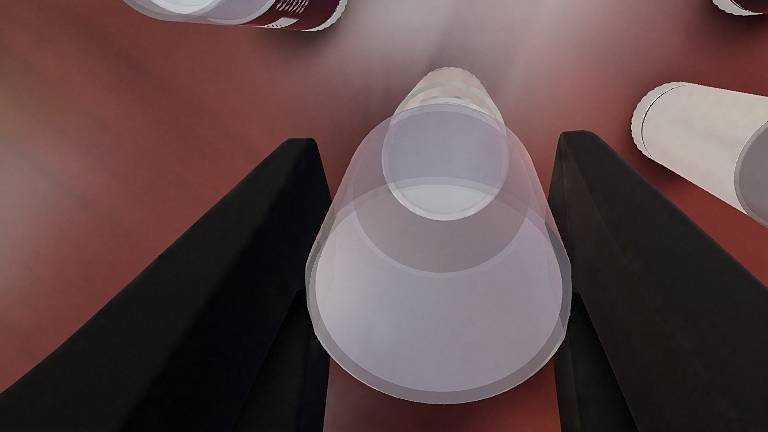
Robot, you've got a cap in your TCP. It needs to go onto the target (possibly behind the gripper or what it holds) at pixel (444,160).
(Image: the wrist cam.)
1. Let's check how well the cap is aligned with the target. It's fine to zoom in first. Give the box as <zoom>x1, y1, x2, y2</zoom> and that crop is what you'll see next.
<zoom>270, 0, 670, 400</zoom>
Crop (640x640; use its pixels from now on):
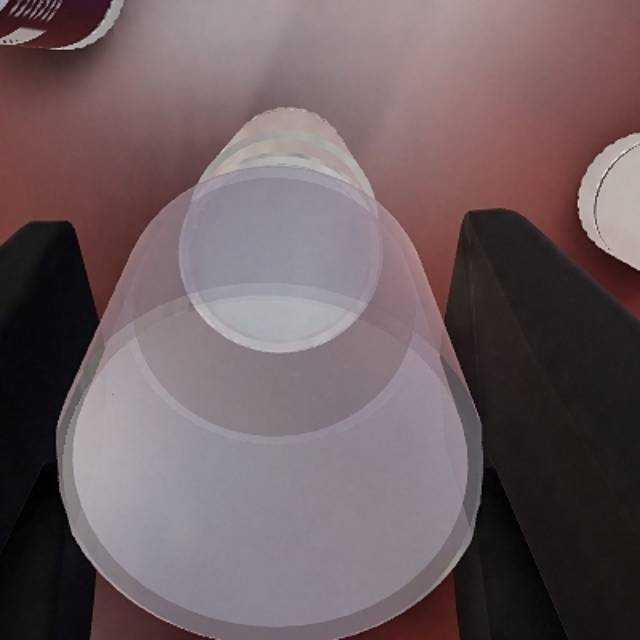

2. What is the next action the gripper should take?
Swing the cap's back end 9° toward the top of the picture, pivoting on its leading end. Then guide it straight on.

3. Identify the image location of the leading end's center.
(271, 315)

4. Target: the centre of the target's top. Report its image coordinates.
(279, 256)

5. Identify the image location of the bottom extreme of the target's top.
(276, 354)

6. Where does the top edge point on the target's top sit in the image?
(283, 151)

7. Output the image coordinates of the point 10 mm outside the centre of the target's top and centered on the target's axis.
(278, 276)

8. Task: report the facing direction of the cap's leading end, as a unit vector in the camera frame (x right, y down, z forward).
[0.10, -0.43, 0.89]

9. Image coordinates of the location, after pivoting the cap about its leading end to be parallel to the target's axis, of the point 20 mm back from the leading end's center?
(263, 400)

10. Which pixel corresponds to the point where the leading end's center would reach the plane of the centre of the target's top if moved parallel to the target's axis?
(277, 253)

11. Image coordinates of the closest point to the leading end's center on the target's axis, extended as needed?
(274, 319)
